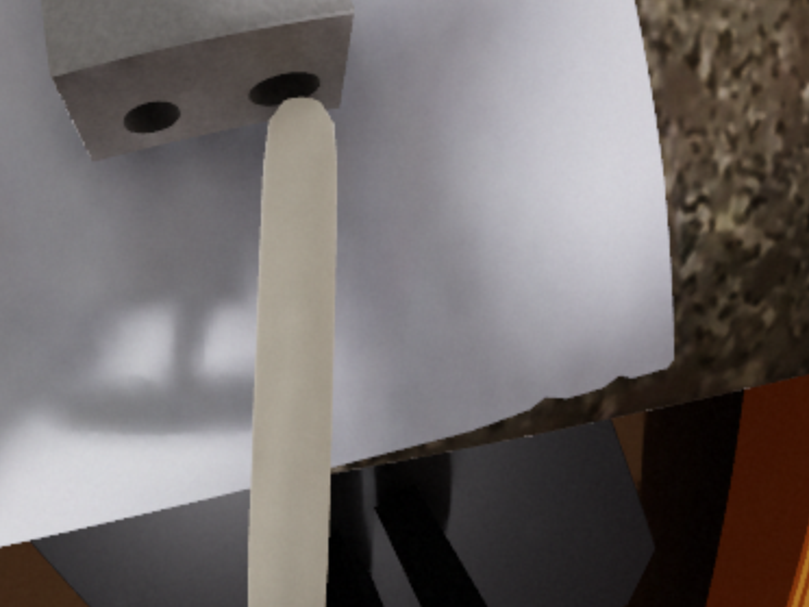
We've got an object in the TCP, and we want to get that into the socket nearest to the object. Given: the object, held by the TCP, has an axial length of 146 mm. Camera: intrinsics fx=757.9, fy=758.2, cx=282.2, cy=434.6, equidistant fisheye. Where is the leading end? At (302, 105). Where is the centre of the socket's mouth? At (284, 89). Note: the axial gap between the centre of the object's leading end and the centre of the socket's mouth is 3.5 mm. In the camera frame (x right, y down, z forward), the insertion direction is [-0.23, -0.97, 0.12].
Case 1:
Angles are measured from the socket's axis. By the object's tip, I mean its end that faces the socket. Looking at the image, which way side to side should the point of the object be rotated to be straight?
Left
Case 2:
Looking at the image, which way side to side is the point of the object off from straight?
Right
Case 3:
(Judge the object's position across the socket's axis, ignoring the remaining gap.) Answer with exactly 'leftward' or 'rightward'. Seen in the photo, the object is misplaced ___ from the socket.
rightward
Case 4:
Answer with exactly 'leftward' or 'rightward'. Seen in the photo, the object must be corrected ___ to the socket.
leftward
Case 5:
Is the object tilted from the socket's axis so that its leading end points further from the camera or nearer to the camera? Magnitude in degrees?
3.2° further
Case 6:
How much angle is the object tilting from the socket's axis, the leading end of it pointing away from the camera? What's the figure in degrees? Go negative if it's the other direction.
3.2
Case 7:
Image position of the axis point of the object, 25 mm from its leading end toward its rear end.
(298, 235)
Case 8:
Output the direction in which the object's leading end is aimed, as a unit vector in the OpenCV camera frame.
[0.03, -0.99, 0.13]
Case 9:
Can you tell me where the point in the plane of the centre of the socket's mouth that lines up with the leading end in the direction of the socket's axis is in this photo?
(297, 88)
